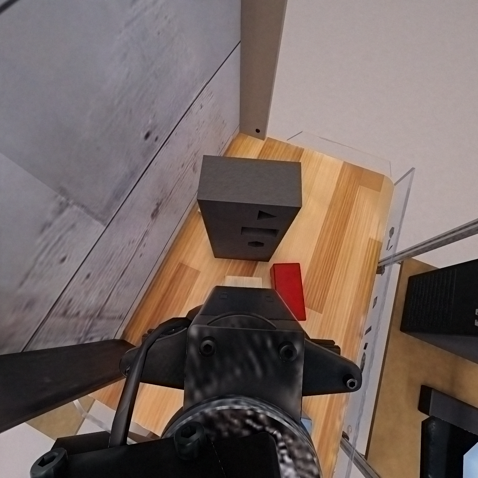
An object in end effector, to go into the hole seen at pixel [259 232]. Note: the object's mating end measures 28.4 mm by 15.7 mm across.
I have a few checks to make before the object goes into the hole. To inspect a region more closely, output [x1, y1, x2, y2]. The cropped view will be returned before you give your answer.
[170, 180, 300, 310]
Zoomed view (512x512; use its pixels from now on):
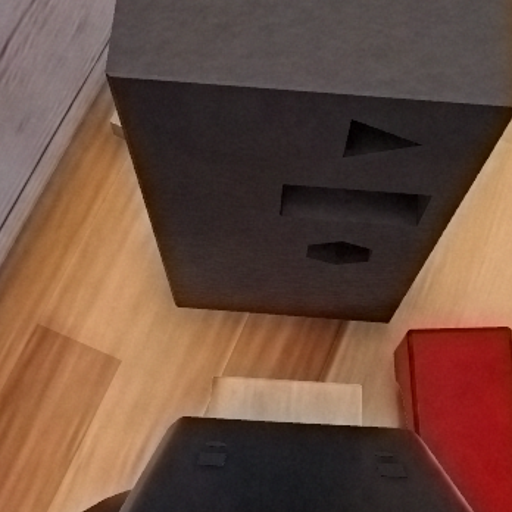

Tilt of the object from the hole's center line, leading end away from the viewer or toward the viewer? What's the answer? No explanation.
Away

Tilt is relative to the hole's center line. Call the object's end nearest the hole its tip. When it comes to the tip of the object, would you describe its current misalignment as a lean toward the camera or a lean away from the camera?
Away

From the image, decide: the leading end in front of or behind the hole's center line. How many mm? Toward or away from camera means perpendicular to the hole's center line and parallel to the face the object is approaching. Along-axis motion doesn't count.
3.7 mm in front

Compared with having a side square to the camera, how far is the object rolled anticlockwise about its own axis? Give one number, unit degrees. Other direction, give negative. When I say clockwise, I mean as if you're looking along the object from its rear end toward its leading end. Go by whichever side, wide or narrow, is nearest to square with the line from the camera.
-1

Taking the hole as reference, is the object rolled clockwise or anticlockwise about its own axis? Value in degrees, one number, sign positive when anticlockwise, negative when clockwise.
+1

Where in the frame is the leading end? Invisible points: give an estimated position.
[285, 394]

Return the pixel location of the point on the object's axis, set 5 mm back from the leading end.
[284, 418]

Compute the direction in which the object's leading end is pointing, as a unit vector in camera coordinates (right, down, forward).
[0.06, -0.80, 0.60]

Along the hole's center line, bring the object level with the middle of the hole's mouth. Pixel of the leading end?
[298, 196]

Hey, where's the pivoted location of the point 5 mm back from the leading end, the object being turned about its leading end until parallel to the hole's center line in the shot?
[283, 420]

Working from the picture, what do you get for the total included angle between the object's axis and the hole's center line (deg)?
17
